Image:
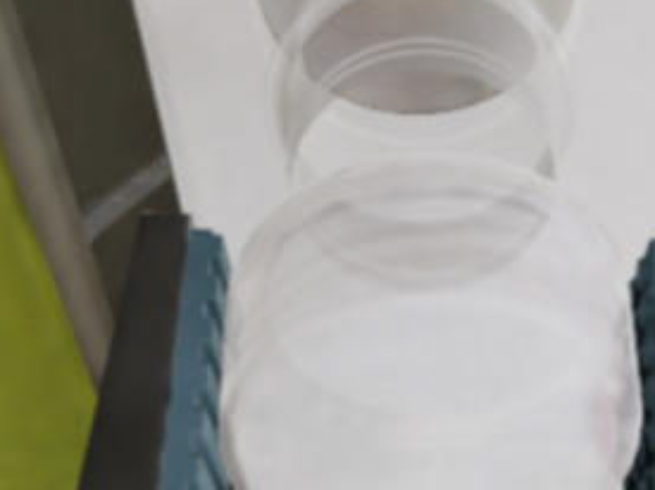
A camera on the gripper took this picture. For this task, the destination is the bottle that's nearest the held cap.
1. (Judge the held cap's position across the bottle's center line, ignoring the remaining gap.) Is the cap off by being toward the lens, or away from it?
Away from the lens, 0.6 mm.
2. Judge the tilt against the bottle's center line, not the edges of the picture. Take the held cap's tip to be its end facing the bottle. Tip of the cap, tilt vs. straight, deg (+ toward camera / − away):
5°
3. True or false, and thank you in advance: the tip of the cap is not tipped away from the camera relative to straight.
True
